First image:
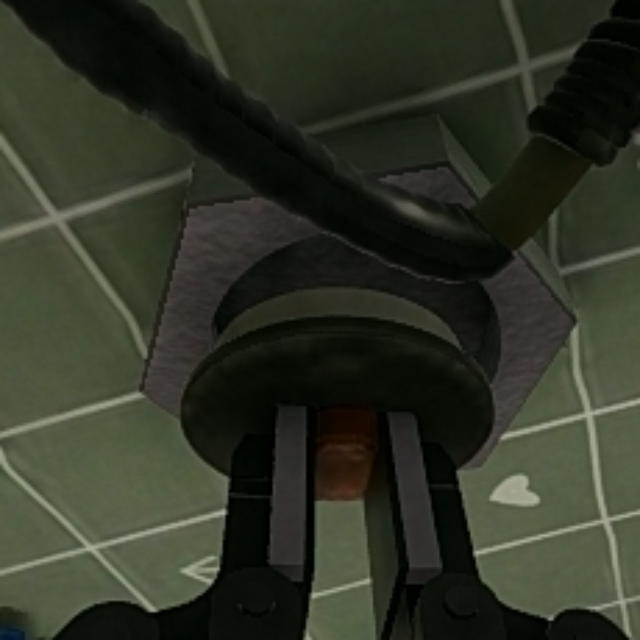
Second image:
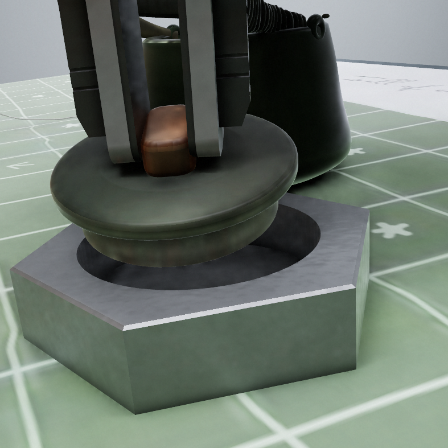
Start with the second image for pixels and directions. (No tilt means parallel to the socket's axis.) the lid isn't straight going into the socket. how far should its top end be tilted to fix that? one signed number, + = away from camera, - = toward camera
+13°
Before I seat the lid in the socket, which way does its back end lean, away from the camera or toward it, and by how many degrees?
Toward the camera, by 13 degrees.
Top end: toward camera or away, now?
toward
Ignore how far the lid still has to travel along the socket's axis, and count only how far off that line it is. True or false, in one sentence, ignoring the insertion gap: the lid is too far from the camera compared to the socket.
True, it is too far from the camera.
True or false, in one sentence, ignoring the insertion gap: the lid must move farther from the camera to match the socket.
False, it must not move farther from the camera.
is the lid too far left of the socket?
yes
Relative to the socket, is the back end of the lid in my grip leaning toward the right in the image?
No
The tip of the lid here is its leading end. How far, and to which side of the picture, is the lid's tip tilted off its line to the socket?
2° to the right
